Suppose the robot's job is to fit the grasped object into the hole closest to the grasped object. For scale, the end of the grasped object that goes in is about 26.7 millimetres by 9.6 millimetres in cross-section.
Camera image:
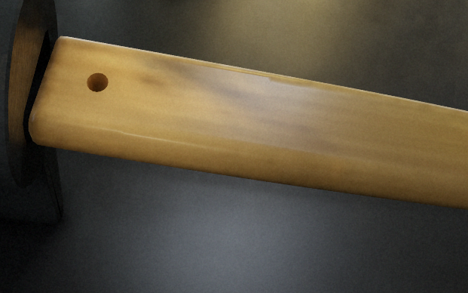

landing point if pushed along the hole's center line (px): (38, 87)
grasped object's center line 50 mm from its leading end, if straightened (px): (264, 113)
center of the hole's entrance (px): (38, 87)
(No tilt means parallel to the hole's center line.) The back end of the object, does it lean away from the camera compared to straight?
No
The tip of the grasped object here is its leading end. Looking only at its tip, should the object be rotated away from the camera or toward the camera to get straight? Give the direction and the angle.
Toward the camera, 5°
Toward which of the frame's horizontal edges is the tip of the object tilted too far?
Toward the top edge
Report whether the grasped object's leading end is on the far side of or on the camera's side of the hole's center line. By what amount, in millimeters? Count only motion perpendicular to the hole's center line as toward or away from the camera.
0.0 mm
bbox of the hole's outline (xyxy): [20, 24, 52, 151]
